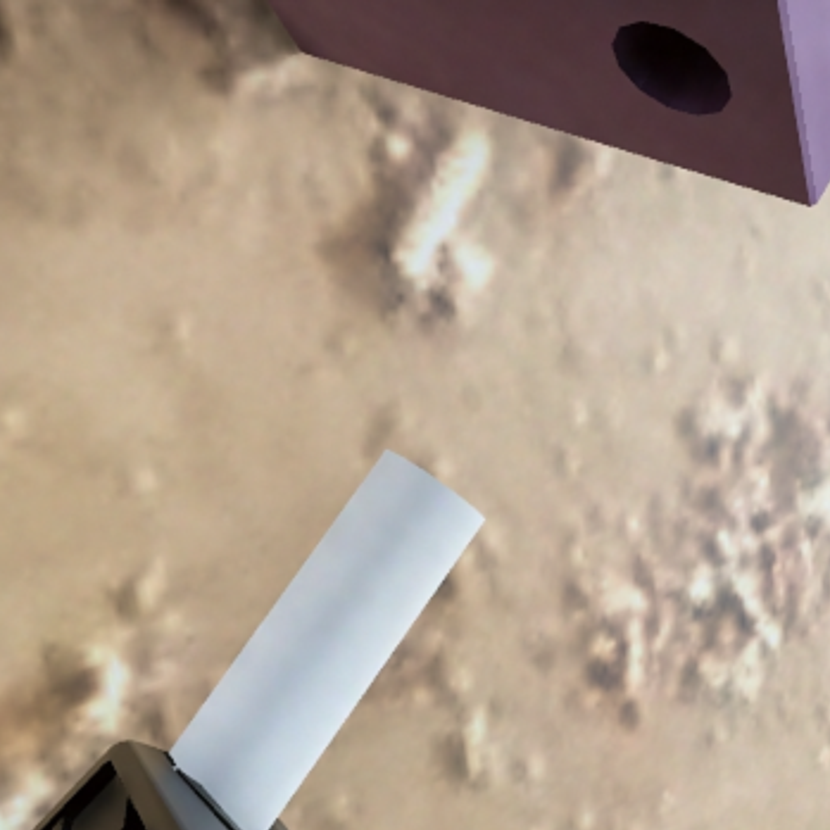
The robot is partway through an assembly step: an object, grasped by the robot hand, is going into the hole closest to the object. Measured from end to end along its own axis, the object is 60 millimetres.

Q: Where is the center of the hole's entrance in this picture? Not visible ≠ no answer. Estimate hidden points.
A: (670, 70)

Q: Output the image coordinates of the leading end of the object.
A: (434, 485)

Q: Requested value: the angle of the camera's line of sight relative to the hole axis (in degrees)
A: 60

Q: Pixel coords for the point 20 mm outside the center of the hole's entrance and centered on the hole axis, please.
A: (522, 299)

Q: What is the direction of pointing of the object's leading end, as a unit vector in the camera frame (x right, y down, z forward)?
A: [0.58, -0.81, 0.12]

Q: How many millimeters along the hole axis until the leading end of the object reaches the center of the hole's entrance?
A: 33.9 mm

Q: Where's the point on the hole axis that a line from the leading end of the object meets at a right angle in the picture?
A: (411, 471)

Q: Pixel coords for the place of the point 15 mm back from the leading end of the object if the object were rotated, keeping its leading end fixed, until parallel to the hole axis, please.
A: (306, 685)

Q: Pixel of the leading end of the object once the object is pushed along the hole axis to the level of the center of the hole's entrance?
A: (694, 80)

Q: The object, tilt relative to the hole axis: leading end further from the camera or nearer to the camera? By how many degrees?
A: 3 deg nearer

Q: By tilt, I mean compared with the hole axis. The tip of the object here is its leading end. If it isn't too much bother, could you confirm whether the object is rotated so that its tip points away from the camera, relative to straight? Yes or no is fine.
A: No
